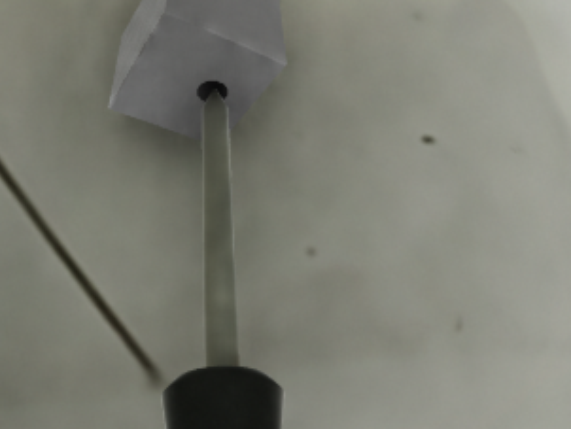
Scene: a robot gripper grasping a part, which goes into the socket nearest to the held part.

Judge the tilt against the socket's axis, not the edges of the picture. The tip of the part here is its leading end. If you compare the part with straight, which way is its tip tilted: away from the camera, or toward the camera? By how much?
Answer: Away from the camera, 2 degrees
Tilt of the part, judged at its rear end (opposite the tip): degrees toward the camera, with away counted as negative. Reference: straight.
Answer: 2°
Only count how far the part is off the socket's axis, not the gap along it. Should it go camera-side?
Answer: No.
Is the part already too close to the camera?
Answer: Yes
